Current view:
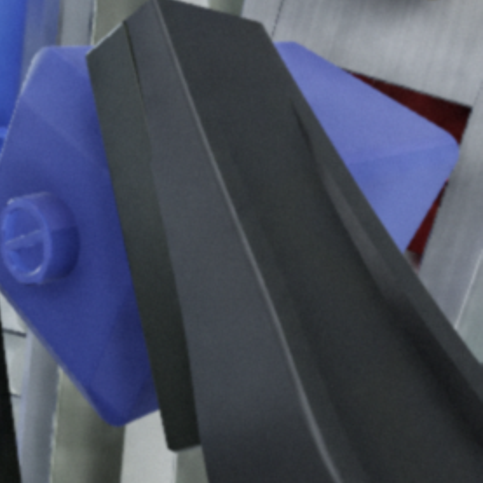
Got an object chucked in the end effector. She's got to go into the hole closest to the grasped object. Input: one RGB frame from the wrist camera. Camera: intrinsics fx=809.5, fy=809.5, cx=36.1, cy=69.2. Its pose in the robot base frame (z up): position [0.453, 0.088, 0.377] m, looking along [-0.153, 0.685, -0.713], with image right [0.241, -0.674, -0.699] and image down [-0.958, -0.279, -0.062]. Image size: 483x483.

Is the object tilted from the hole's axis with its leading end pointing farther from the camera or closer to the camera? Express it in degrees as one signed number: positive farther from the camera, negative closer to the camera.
-7

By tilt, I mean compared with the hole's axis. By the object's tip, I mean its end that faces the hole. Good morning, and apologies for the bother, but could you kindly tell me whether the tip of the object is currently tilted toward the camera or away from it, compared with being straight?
Toward

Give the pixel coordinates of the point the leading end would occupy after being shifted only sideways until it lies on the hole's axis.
(307, 180)

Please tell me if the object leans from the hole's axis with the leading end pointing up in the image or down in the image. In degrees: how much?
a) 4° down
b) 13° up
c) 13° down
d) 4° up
d

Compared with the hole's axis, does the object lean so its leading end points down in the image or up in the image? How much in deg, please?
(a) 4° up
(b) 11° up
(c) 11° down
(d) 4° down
a

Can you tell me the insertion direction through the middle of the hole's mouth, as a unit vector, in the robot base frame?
[0.00, 0.00, -1.00]

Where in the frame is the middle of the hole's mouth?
(329, 179)

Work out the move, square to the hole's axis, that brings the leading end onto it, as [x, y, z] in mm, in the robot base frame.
[-1.6, 2.4, 0.0]

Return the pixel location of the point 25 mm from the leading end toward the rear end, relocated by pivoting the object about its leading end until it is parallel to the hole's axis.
(259, 182)

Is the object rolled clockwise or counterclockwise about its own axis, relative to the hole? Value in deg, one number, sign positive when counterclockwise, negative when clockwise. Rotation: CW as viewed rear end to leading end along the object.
-13

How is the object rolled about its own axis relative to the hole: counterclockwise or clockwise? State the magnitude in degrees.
13° clockwise

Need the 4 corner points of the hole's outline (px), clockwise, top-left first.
(269, 47), (472, 108), (397, 329), (213, 236)

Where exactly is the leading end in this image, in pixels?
(320, 177)

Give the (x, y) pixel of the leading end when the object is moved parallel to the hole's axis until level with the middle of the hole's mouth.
(341, 176)

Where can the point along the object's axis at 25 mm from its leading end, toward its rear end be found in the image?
(245, 193)

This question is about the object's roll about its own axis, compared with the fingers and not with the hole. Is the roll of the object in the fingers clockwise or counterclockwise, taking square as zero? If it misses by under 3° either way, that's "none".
counterclockwise

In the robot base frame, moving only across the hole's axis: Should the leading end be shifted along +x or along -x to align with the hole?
-x

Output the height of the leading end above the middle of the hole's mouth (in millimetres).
10.2

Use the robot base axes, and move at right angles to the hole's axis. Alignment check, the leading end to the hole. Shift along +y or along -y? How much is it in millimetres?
2.4 mm +y

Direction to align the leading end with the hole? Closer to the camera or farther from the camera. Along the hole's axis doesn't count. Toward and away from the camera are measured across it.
farther

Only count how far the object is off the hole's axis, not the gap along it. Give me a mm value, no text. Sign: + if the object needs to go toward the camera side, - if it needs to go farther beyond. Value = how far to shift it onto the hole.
-2.8
